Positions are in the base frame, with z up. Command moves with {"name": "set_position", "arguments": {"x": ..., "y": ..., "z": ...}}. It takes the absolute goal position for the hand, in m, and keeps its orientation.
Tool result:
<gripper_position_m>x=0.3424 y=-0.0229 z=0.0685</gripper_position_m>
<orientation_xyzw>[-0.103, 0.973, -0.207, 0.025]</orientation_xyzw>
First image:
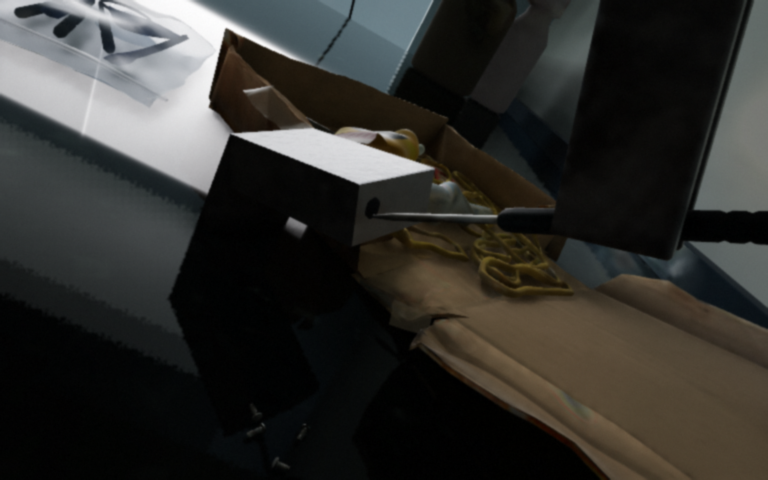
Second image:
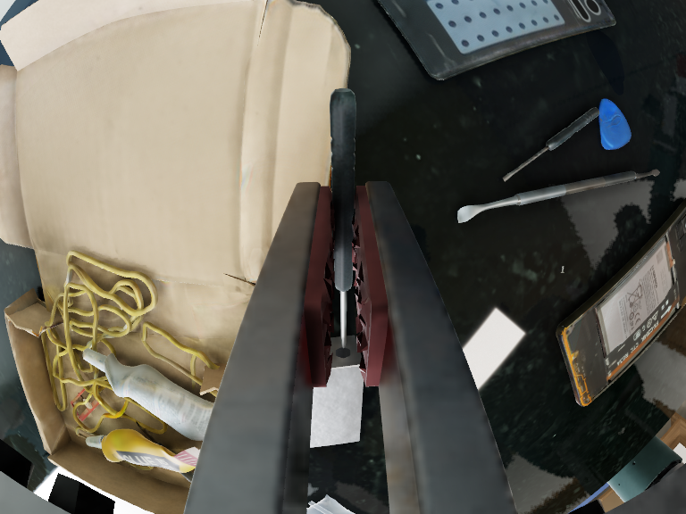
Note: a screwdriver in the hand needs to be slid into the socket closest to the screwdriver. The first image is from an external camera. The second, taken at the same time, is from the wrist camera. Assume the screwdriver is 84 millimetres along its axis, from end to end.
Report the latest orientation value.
[-0.103, 0.973, -0.207, 0.025]

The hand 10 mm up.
{"name": "set_position", "arguments": {"x": 0.3424, "y": -0.0229, "z": 0.0785}}
